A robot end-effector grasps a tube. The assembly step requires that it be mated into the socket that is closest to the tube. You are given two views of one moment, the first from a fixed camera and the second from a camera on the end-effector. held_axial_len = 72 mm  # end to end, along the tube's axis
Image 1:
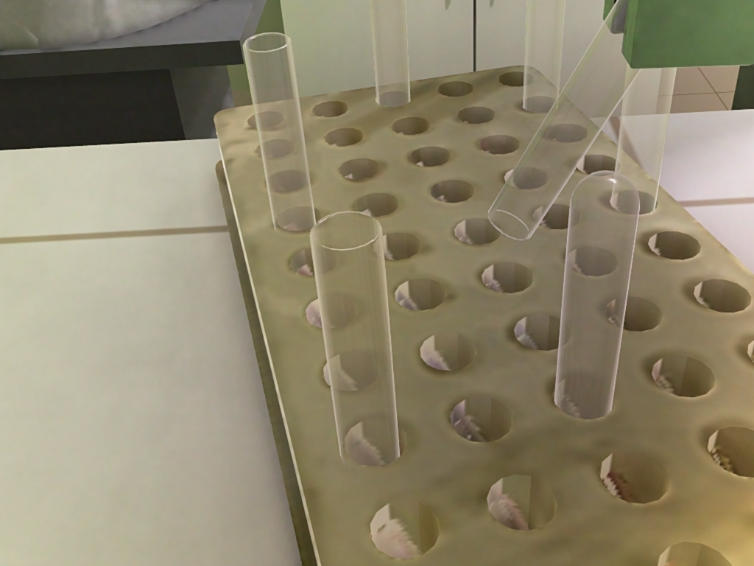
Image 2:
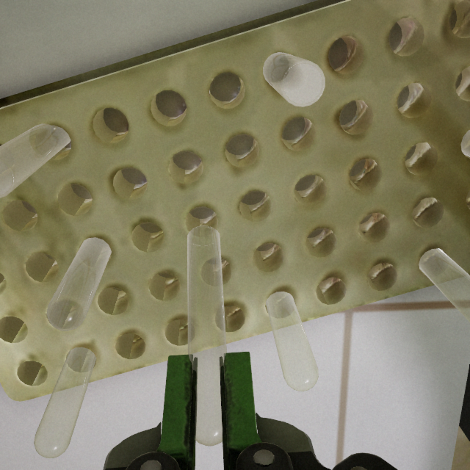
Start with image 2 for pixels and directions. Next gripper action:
Swing the tube's rear end 27° to the near side, pivoting on its leading end. Move the tube 1 mm left. Then slide it straight in.
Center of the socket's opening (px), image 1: (507, 277)
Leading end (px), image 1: (508, 225)
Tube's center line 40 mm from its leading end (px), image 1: (604, 74)
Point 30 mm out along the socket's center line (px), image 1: (510, 167)
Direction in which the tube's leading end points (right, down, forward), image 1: [-0.40, 0.73, 0.56]
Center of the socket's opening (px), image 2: (201, 221)
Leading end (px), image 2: (203, 235)
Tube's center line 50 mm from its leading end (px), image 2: (207, 367)
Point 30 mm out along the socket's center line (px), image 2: (202, 253)
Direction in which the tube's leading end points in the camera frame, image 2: [-0.06, -0.75, 0.66]
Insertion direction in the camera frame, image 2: [-0.06, -0.36, 0.93]
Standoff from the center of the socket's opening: 15 mm
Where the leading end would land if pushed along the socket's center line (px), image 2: (203, 221)
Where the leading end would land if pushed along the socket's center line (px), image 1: (507, 276)
